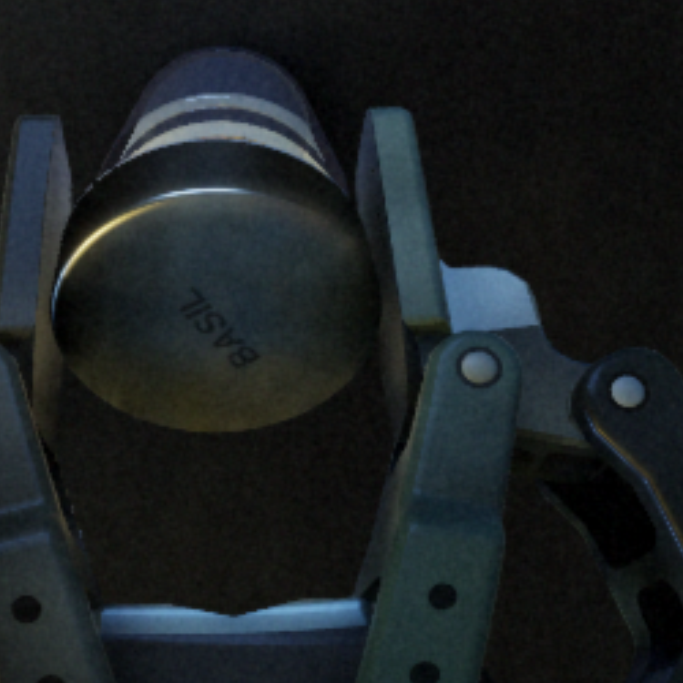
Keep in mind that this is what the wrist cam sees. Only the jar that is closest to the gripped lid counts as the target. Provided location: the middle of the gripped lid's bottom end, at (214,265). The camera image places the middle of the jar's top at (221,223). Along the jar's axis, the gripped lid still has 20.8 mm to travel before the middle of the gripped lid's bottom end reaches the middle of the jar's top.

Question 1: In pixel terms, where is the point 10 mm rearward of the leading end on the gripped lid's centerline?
(215,310)
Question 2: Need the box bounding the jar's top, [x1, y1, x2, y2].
[94, 98, 349, 338]
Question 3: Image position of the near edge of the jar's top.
(225,98)
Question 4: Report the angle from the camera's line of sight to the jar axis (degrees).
17°
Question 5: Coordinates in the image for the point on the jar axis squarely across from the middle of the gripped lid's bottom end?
(220,263)
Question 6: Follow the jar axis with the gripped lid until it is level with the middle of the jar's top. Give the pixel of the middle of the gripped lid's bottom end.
(216,224)
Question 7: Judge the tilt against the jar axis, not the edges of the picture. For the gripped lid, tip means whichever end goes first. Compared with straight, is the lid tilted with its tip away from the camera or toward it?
It's tilted with its tip toward the camera.
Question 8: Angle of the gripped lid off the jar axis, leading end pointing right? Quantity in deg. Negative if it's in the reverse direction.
-2
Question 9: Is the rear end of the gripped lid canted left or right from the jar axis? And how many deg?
right, 2°
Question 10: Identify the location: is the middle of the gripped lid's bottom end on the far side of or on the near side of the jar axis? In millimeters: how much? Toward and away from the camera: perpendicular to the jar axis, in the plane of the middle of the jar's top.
far side, 0.3 mm
